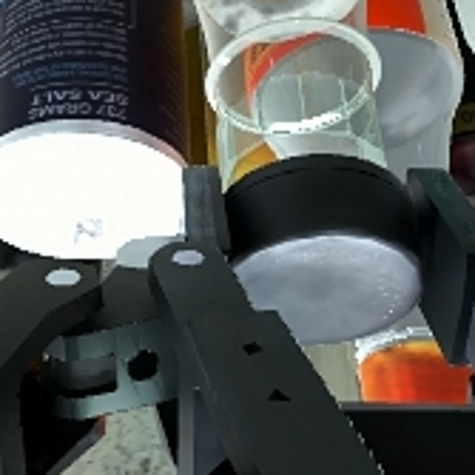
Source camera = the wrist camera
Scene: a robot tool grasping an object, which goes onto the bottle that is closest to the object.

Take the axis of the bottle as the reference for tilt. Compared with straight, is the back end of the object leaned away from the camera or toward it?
Toward the camera
